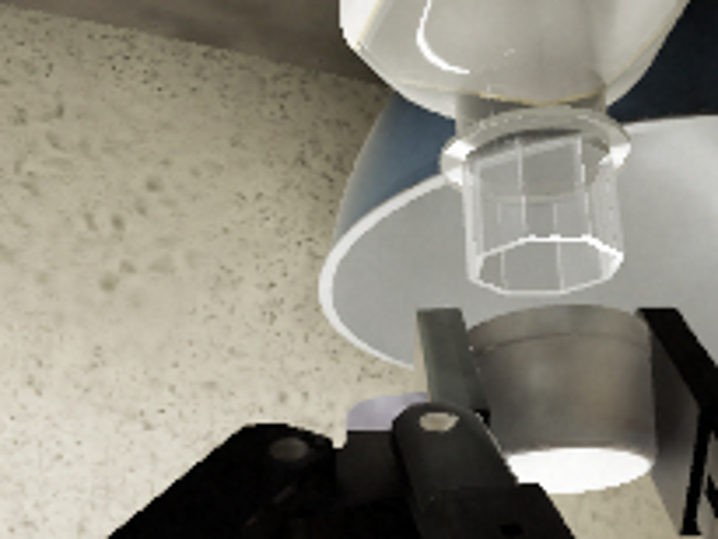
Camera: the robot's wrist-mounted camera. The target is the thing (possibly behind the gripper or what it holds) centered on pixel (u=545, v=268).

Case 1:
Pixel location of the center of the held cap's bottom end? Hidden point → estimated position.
(551, 342)
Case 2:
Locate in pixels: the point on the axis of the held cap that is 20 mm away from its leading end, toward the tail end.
(560, 463)
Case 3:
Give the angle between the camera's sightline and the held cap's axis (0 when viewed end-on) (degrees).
68.5 degrees
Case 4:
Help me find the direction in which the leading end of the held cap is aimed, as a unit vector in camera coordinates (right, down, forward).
[-0.01, -0.91, 0.42]
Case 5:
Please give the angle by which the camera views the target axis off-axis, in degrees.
68.2 degrees
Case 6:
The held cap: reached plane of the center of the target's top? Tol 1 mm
no
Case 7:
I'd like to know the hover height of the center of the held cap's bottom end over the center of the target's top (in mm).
13.0 mm
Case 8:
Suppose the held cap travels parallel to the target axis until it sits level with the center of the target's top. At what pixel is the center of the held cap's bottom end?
(545, 267)
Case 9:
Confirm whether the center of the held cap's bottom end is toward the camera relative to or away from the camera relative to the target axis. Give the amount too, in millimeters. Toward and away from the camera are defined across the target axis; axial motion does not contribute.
toward, 0.2 mm
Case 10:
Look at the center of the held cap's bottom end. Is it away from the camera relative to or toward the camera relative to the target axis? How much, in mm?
toward, 0.2 mm
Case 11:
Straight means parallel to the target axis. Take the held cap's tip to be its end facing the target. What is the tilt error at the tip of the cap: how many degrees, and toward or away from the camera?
3.8° away from the camera
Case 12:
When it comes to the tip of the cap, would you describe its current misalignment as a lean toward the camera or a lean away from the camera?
Away
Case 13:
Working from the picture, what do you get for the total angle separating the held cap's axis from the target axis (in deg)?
3.8 degrees
